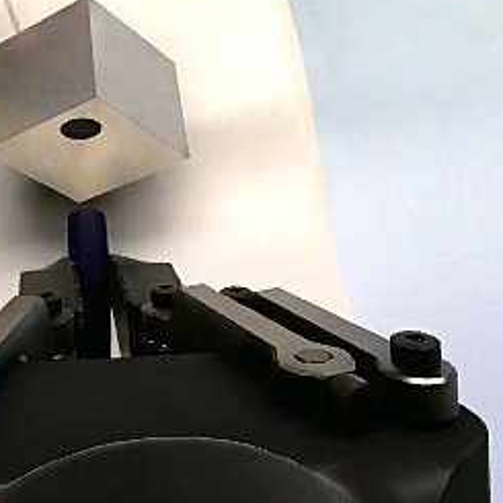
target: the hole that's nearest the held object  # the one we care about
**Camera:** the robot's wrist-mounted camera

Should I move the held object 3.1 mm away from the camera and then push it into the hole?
Not yet. That move goes the wrong way. Swing the held object's back end 8 degrees towards the camera, pivoting on its leading end. Shift the held object 3.1 mm towards the camera. Then guide it straight in.
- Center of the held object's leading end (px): (85, 215)
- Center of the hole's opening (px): (80, 129)
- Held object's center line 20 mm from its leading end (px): (90, 290)
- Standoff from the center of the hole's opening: 25.5 mm
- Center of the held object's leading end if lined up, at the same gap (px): (86, 210)
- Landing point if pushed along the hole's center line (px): (80, 134)
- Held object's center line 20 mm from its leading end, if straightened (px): (90, 286)
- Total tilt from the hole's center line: 8 degrees
